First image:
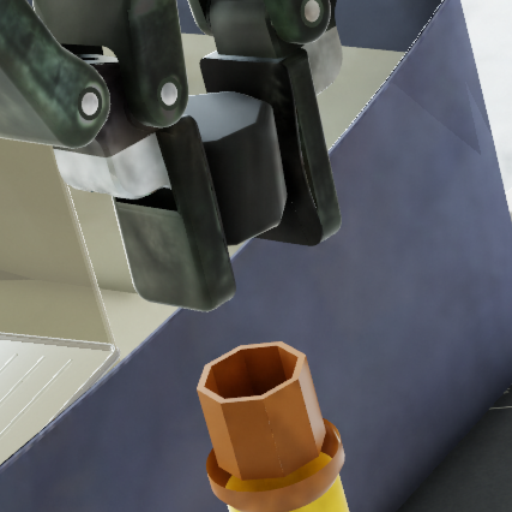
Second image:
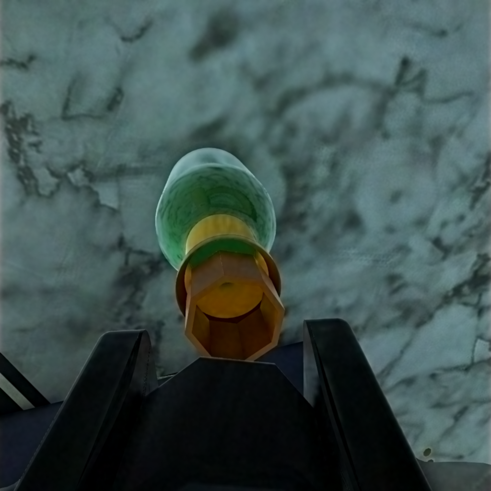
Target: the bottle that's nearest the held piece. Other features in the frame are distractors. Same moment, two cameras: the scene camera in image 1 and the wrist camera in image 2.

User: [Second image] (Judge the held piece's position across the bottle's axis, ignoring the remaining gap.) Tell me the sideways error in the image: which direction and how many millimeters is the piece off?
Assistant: Left, 4.0 mm
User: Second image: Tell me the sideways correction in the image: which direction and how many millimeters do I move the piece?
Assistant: Right, 4.0 mm
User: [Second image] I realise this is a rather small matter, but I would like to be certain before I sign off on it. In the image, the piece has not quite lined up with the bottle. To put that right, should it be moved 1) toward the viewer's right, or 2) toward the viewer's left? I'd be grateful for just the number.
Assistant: 1
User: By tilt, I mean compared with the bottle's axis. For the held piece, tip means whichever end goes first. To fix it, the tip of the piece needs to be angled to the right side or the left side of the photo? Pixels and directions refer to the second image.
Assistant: It needs to be angled to the left side.
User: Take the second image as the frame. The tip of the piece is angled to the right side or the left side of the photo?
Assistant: It is angled to the right side.
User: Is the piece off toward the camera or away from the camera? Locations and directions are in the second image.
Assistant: away from the camera
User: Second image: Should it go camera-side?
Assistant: Yes.
